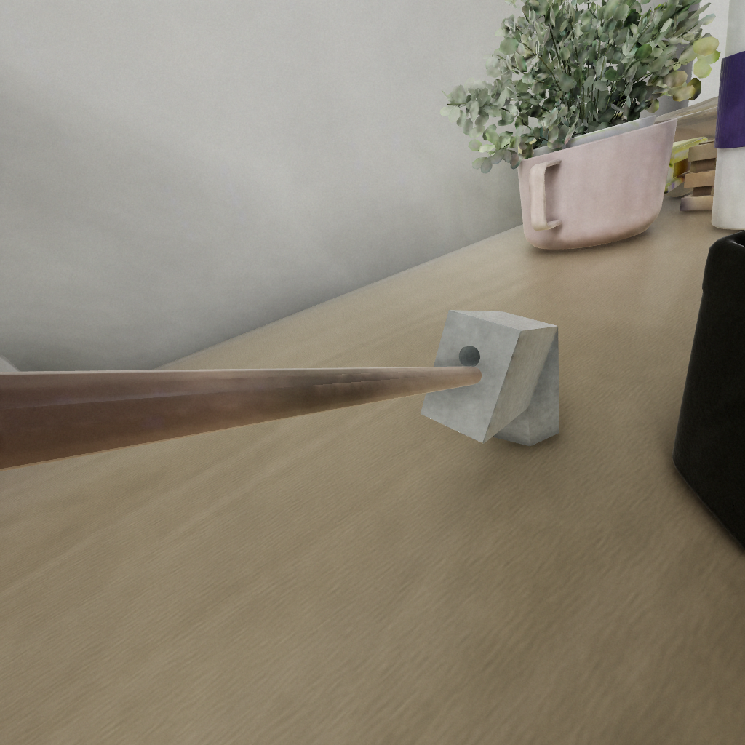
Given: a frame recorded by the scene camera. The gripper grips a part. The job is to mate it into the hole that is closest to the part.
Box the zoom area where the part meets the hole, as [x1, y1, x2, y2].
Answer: [390, 300, 530, 440]
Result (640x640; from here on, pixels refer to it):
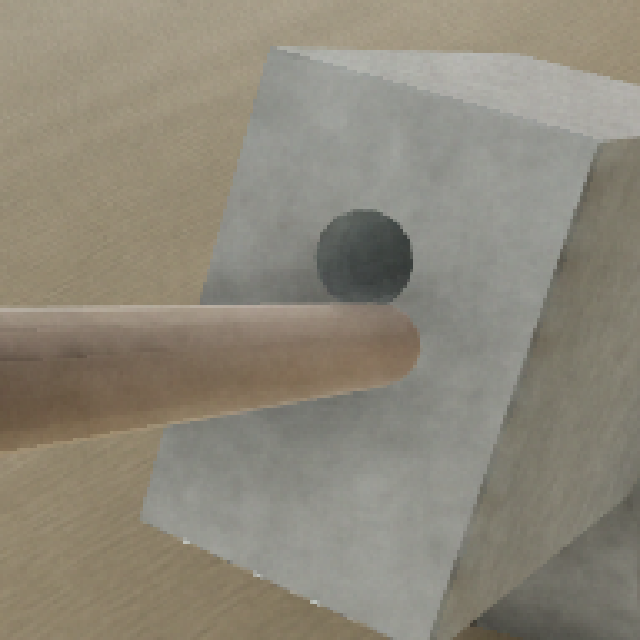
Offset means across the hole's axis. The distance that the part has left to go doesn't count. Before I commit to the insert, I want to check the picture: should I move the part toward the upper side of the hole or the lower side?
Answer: Move it toward the upper side in the picture.
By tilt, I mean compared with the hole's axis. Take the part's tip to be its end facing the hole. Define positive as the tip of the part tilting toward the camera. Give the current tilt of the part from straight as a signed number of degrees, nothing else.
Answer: -4
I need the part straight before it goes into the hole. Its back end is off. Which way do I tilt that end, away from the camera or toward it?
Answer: Away from the camera.
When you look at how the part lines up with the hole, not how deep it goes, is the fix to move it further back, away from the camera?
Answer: Yes
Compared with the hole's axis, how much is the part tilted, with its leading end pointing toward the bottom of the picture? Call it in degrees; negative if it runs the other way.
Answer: 5
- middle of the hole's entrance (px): (363, 259)
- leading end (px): (385, 344)
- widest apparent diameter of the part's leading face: 83 px
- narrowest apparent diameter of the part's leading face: 80 px
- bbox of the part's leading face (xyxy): [345, 303, 425, 385]
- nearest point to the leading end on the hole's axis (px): (299, 274)
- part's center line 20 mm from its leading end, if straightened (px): (196, 411)
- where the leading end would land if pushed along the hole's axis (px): (444, 323)
